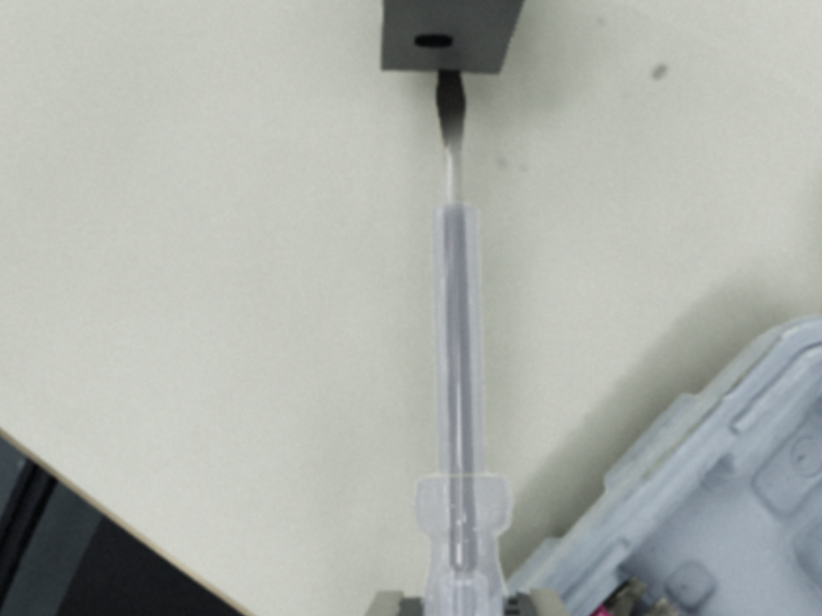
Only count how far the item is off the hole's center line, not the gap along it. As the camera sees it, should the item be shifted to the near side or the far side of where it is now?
the near side
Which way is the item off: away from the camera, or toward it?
away
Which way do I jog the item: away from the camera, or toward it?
toward
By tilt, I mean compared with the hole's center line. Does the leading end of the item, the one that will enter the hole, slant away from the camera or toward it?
toward
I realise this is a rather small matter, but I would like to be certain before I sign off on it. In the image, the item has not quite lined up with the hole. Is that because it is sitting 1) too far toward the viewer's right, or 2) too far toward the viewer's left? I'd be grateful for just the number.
1
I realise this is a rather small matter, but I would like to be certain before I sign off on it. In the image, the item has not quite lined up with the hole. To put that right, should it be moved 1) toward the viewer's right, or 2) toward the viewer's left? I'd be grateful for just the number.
2
